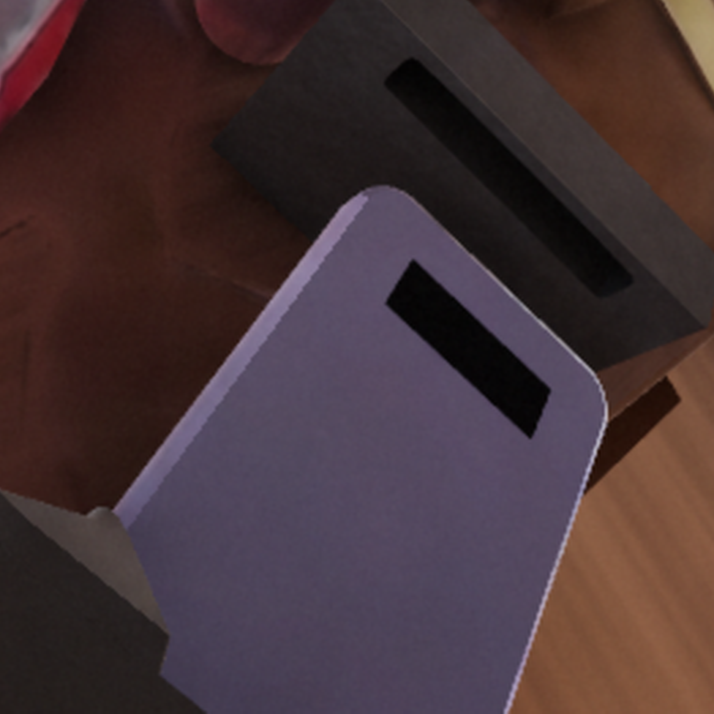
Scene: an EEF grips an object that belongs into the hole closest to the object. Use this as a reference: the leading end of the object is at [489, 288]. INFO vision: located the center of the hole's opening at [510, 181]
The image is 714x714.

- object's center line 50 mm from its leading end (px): [398, 464]
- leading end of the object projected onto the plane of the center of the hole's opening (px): [525, 219]
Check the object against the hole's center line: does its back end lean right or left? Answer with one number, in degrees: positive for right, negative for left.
0
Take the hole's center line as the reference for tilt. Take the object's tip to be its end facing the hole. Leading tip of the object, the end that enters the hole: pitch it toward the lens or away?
Away
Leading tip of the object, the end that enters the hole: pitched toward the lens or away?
Toward the lens
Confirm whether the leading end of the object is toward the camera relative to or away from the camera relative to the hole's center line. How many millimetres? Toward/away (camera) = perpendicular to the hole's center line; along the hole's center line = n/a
away, 8.9 mm
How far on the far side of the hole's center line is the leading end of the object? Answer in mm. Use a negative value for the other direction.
8.9
